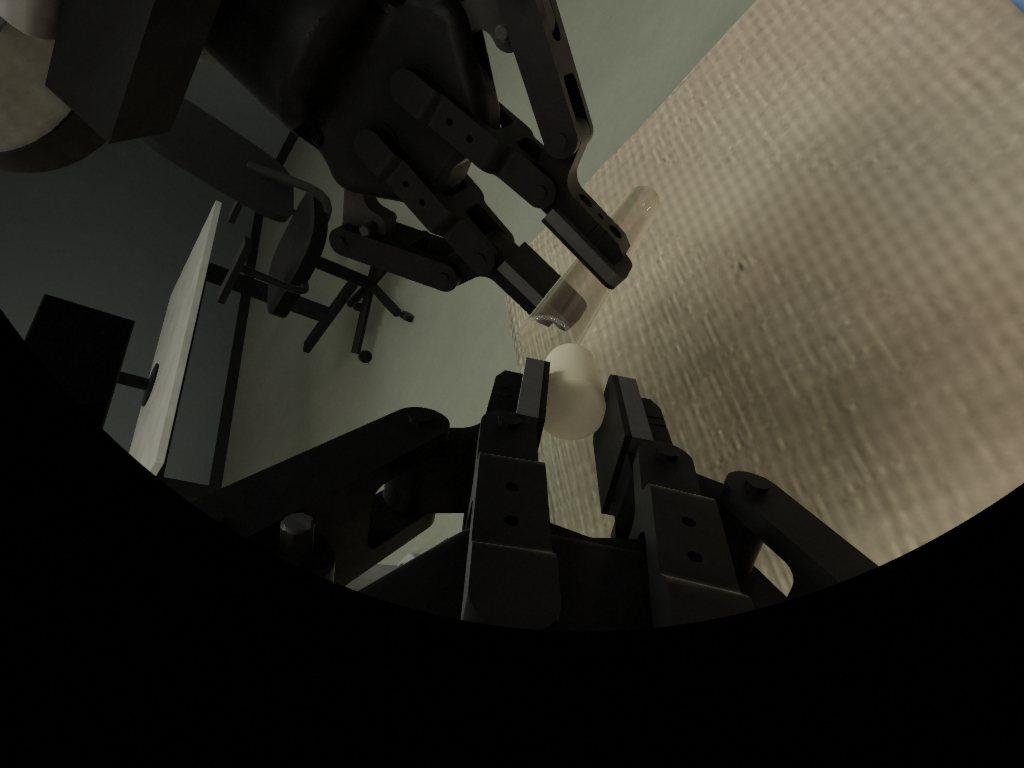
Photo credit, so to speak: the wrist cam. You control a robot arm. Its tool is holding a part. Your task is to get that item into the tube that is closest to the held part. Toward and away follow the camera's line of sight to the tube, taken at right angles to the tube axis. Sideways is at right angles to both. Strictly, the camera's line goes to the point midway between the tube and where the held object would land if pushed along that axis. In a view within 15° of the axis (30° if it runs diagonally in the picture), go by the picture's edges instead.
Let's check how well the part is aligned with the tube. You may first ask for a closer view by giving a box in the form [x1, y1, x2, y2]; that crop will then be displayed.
[490, 270, 680, 460]
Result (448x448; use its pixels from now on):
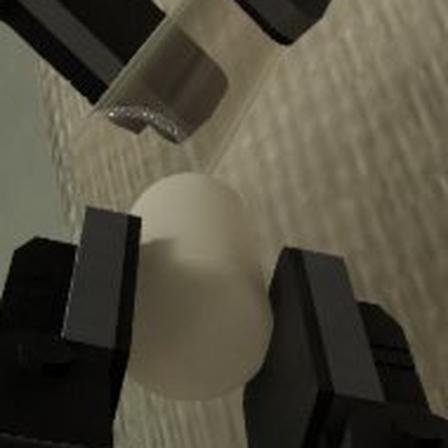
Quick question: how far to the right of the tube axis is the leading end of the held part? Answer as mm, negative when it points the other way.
10.4
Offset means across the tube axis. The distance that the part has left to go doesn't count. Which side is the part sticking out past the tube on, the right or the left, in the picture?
right
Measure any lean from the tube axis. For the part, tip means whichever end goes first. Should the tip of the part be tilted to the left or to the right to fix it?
The tip should be tilted to the right.
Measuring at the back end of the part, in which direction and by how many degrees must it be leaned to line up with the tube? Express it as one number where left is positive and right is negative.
+12°
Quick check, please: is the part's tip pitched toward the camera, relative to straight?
No
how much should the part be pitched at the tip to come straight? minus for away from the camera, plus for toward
+10°
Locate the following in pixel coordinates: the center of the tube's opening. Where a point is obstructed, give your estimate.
(130, 176)
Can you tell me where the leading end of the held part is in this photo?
(189, 226)
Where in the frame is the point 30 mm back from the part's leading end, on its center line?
(190, 334)
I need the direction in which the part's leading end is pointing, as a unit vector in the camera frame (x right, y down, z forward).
[0.08, -0.44, 0.89]
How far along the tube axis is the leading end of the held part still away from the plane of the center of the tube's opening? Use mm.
5.7 mm
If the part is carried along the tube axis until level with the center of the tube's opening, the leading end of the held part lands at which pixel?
(200, 207)
